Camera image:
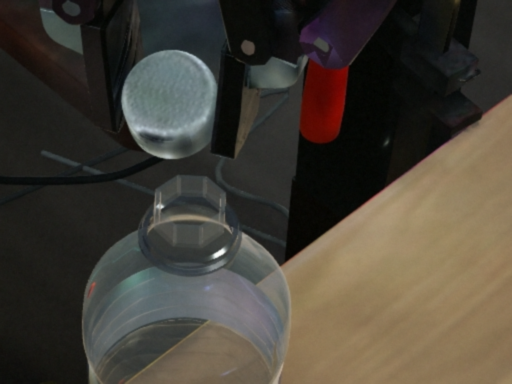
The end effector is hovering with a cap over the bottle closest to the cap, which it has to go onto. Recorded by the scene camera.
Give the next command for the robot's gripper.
Tilt the cap's top 8° right and 22° away from the camera, pivoting on its bottom. Move the cap 4.4 mm right and 4.0 mm towards the camera. Then push it straight on.
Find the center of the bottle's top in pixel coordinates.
(190, 201)
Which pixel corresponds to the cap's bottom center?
(174, 112)
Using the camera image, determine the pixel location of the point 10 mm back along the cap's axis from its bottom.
(169, 98)
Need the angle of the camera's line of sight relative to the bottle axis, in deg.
41
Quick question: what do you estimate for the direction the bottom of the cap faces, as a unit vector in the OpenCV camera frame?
[0.08, 0.34, 0.94]
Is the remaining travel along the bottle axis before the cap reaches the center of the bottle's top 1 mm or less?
no
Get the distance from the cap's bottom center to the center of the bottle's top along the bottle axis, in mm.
31.5
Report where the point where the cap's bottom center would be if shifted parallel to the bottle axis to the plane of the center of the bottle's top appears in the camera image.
(174, 191)
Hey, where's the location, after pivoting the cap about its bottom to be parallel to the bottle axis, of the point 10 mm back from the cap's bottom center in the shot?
(174, 86)
